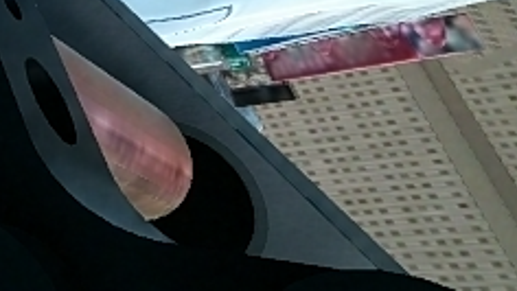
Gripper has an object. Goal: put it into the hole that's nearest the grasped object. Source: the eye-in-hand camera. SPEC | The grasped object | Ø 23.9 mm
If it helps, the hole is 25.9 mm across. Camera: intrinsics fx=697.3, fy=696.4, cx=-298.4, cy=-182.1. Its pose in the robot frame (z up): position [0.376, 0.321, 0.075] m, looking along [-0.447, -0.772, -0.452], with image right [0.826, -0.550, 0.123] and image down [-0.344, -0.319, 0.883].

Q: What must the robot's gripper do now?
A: Swing the object's tail end 5 deg to the right and 14 deg toward the bottom of the picture, pivoting on its leading end. Shift the object 5.7 mm to the right and 7.7 mm toward the bottom of the picture. Then slide it straight in.
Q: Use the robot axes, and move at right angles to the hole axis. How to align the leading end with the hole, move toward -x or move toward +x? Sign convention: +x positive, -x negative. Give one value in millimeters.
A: +4.4
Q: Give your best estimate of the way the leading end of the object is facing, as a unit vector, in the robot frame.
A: [0.18, -0.95, 0.25]
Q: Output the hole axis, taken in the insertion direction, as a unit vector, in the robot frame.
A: [0.13, -0.99, 0.00]
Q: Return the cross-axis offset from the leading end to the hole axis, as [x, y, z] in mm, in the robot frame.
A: [4.4, 0.6, 8.6]
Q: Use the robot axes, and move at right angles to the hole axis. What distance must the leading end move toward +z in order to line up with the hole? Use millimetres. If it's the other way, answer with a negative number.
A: +8.6
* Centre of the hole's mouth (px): (175, 197)
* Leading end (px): (129, 157)
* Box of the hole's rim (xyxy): [105, 130, 254, 270]
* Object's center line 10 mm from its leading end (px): (111, 147)
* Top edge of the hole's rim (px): (160, 129)
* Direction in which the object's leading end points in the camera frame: [0.70, 0.47, 0.54]
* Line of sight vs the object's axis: 19 deg
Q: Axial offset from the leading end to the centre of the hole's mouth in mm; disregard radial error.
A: Hard to tell when looking along the axis: roughly 0 to 10 mm. A look from the side would settle it.
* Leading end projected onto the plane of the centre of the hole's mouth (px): (136, 155)
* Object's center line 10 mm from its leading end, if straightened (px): (118, 161)
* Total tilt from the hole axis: 15 deg
